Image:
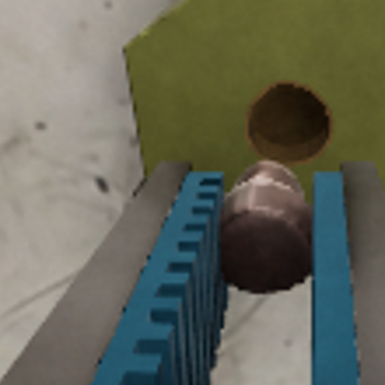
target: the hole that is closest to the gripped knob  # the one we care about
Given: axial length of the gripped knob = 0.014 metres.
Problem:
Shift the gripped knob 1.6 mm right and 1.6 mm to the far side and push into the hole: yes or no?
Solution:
No. Tilt the gripped knob's back end 8.6° to the near side, pivoting on its leading end. Then make that move, and slide it straight in.
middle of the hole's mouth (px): [288, 124]
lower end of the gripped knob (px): [268, 186]
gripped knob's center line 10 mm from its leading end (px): [264, 233]
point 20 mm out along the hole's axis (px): [283, 170]
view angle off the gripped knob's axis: 30.9°
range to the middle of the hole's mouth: 12.1 cm
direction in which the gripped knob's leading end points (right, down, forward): [0.06, -0.54, 0.84]
